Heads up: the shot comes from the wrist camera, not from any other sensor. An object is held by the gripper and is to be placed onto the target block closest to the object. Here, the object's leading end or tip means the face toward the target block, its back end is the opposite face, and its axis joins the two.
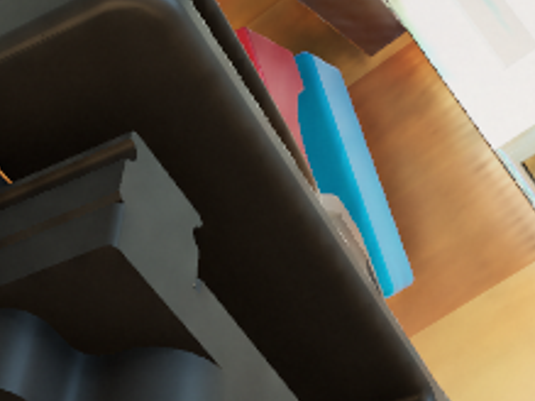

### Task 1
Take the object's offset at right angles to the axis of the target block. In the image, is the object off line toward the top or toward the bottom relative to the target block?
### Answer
Toward the bottom

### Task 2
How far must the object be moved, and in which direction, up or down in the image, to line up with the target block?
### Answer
2 mm up

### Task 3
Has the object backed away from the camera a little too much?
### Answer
Yes

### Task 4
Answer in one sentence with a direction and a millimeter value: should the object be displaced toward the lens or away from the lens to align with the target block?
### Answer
It should be displaced 2 mm toward the lens.
